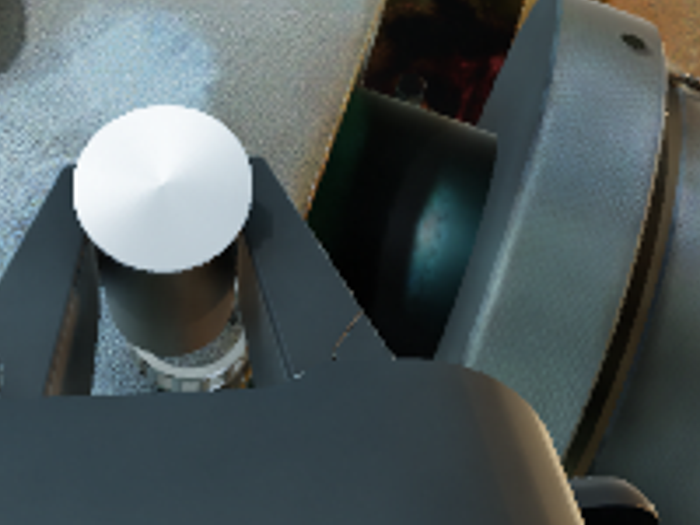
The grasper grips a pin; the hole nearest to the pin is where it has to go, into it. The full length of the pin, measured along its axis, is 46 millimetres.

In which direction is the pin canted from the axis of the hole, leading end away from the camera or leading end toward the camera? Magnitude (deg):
Away, 0.3 degrees
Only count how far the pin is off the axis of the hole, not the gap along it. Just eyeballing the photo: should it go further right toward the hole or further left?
It should go further right.
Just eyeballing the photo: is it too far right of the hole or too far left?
It's too far left.
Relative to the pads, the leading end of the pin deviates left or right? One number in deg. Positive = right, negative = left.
-0.2
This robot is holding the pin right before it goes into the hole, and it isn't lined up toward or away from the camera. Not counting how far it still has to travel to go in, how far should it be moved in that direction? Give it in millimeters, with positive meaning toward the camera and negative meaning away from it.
-8.5 mm
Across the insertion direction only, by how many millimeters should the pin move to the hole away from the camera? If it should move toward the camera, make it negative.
+8.5 mm
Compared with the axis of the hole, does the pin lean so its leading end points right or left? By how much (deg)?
Right, 1.3 degrees
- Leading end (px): (170, 295)
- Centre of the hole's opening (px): (189, 315)
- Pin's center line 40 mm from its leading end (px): (163, 202)
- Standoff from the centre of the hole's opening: 0.0396 m
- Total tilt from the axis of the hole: 1.4 degrees
